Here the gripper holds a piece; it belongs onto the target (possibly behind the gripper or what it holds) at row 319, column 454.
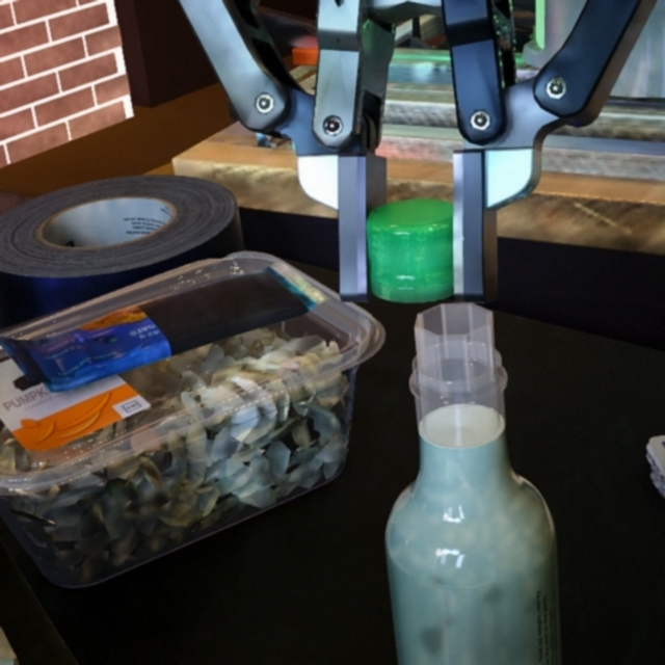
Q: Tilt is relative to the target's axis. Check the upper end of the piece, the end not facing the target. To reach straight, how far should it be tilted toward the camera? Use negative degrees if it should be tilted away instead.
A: 4°
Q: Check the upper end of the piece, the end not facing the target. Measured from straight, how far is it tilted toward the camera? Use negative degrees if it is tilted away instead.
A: -4°
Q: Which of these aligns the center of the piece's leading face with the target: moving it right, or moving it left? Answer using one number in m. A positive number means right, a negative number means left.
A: 0.0083
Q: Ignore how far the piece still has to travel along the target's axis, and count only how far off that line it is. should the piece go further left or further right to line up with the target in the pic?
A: further right
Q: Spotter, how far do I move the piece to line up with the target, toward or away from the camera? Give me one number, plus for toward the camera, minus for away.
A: +5.9 mm
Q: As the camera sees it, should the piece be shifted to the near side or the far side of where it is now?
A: the near side
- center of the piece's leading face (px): (418, 285)
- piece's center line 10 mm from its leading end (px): (416, 248)
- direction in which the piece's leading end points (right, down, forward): [0.09, 0.92, 0.39]
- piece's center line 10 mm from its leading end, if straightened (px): (415, 249)
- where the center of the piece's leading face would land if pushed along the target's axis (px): (421, 312)
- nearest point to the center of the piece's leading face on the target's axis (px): (452, 292)
